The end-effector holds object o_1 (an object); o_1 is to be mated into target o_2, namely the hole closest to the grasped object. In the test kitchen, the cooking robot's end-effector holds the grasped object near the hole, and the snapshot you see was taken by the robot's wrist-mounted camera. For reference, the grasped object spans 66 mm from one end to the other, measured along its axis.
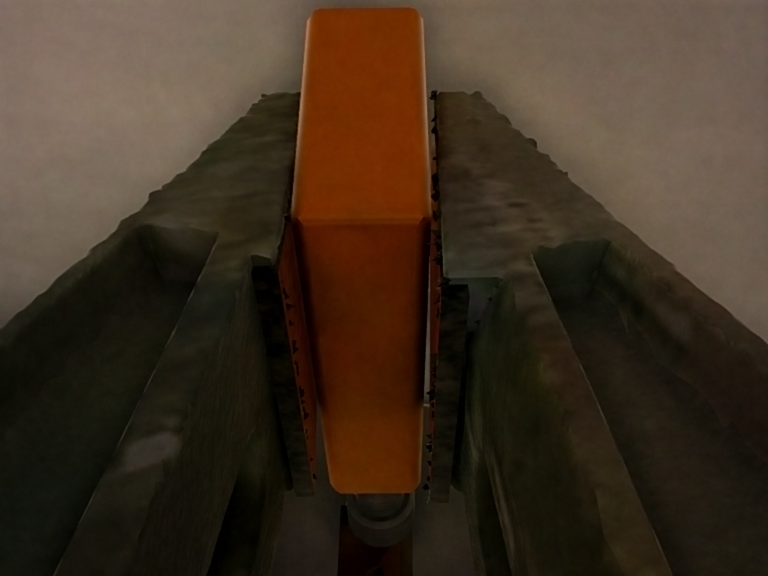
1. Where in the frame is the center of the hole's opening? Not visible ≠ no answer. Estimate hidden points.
(376, 545)
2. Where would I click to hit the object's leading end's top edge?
(381, 486)
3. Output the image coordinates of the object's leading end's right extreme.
(414, 516)
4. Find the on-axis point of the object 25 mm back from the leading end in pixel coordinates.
(376, 417)
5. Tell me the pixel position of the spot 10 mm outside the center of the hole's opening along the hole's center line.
(397, 511)
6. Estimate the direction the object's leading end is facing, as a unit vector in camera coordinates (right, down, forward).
[0.01, 0.60, 0.80]
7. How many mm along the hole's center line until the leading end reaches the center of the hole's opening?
4 mm
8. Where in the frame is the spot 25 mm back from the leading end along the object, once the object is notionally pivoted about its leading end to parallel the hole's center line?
(443, 414)
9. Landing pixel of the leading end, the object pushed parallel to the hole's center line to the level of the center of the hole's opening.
(372, 531)
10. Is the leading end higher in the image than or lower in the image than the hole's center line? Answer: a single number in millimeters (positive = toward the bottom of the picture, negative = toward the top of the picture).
-2
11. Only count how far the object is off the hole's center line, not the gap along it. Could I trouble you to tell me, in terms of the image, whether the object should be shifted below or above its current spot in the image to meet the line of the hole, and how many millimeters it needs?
Below, 2 mm
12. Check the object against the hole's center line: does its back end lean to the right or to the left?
Left
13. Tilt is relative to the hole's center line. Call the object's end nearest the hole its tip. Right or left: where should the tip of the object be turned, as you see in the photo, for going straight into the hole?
left
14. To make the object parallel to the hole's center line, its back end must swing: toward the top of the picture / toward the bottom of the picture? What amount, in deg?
Up, 2°
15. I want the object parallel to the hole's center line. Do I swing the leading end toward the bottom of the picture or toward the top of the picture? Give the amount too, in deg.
Down, 2°
